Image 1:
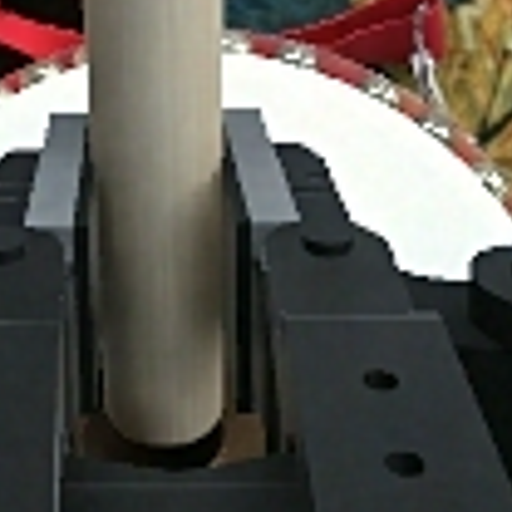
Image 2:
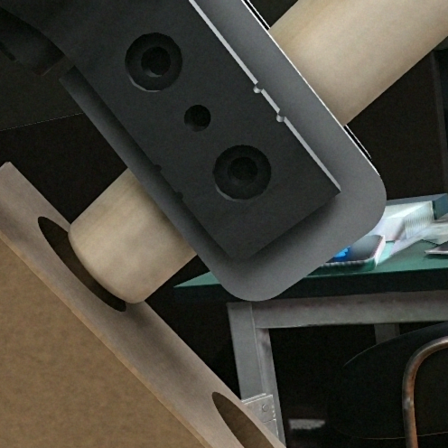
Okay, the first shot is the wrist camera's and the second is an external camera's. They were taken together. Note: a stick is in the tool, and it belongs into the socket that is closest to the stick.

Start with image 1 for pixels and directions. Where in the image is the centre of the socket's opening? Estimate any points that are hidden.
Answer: (151, 437)

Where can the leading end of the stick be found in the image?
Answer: (163, 411)

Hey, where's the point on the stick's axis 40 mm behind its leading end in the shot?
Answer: (156, 129)

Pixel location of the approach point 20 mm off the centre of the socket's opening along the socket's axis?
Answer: (131, 302)

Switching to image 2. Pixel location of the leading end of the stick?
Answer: (101, 267)

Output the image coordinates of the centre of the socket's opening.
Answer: (82, 263)

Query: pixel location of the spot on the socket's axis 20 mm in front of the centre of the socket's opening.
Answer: (187, 167)

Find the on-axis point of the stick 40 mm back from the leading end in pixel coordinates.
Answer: (326, 60)

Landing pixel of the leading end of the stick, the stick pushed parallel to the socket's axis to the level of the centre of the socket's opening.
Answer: (91, 276)

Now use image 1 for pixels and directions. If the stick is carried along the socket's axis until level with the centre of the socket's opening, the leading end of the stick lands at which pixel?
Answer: (165, 423)

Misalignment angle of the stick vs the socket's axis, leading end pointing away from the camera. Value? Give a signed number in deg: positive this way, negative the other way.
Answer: 1

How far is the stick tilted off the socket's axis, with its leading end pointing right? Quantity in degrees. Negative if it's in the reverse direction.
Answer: -6

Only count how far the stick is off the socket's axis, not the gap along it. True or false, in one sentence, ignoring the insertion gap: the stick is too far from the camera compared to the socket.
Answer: True, it is too far from the camera.

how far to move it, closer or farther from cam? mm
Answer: closer, 2 mm

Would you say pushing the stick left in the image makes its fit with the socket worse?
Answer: No

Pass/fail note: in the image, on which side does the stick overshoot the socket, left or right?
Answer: Right

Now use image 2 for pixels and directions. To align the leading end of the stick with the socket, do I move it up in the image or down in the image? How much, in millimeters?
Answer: up, 2 mm
